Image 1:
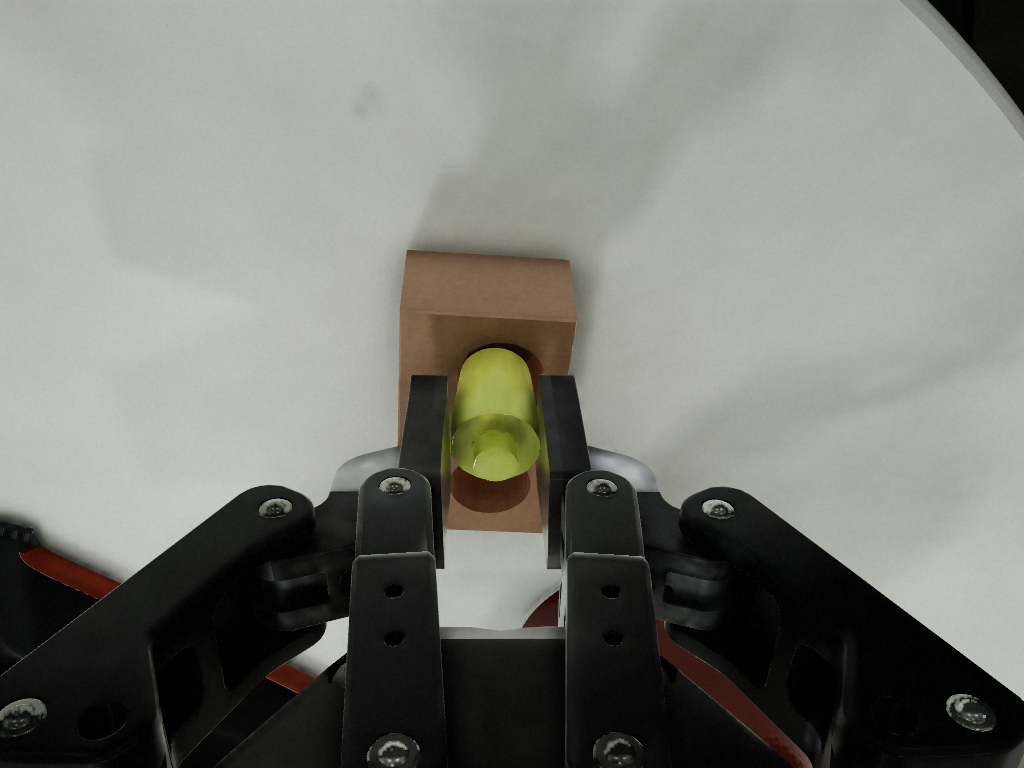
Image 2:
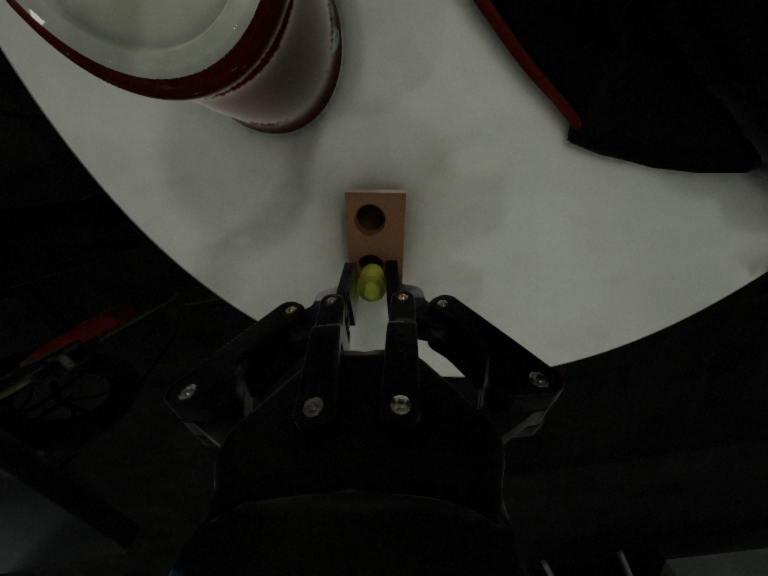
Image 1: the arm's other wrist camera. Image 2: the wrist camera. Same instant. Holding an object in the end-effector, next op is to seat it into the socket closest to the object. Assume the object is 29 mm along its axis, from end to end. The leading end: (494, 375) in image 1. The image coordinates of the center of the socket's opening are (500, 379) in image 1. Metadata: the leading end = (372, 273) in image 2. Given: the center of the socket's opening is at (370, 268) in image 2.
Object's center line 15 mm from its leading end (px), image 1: (495, 419)
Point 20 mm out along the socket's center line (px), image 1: (502, 439)
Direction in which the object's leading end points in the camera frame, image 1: [-0.02, -0.62, 0.79]
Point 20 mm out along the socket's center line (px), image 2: (368, 279)
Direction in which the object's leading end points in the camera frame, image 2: [-0.01, -0.44, 0.90]
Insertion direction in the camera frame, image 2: [0.00, -0.43, 0.90]
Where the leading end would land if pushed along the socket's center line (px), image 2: (372, 272)
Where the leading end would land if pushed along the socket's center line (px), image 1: (494, 368)
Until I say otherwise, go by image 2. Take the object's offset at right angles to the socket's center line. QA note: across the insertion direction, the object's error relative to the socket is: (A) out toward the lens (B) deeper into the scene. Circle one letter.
B
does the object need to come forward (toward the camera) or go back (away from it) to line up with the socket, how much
forward, 3 mm
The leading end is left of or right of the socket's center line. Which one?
Right
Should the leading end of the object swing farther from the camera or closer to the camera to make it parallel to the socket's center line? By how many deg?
1° farther
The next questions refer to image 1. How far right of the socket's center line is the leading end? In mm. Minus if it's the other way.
-1
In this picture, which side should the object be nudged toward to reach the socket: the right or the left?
It should be nudged toward the right.
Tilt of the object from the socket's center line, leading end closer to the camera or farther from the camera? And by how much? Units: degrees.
1° farther
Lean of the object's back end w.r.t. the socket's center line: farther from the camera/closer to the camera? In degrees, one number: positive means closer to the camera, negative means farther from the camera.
1
